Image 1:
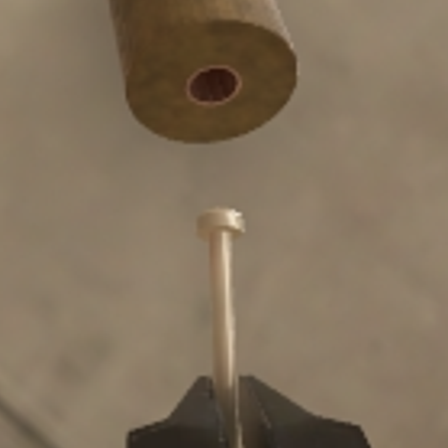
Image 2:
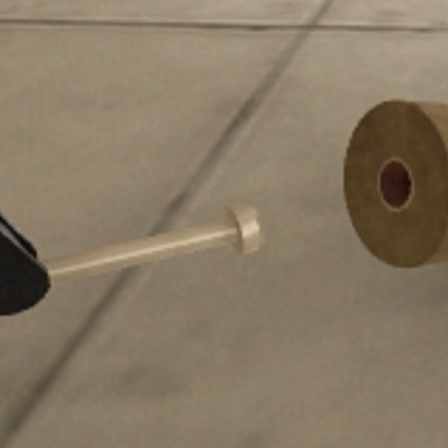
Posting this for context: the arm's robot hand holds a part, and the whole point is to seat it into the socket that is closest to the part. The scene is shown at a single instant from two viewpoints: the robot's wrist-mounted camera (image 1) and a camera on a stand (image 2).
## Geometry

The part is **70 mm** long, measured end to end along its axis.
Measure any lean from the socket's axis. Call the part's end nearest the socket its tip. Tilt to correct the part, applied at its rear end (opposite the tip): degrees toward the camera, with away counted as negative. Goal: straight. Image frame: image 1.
13°

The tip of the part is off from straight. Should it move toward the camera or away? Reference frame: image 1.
away

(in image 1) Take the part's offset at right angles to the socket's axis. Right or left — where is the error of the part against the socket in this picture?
Left

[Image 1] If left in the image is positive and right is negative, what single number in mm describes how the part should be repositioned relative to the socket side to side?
-4.6 mm

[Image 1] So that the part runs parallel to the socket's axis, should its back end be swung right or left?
Right

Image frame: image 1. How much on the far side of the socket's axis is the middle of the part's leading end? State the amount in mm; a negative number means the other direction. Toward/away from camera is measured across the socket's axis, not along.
+7.2

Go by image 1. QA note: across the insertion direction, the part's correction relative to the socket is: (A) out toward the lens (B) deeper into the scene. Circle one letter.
A
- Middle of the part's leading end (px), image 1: [218, 214]
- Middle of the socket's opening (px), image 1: [213, 85]
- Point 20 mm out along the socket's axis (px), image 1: [236, 169]
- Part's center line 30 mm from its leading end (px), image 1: [225, 389]
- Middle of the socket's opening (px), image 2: [395, 184]
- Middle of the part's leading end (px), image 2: [257, 225]
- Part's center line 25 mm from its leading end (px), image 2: [71, 267]
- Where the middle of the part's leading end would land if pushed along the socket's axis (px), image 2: [375, 216]
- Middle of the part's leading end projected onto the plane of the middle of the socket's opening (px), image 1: [195, 118]

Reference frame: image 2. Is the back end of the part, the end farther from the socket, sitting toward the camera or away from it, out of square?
Away from it
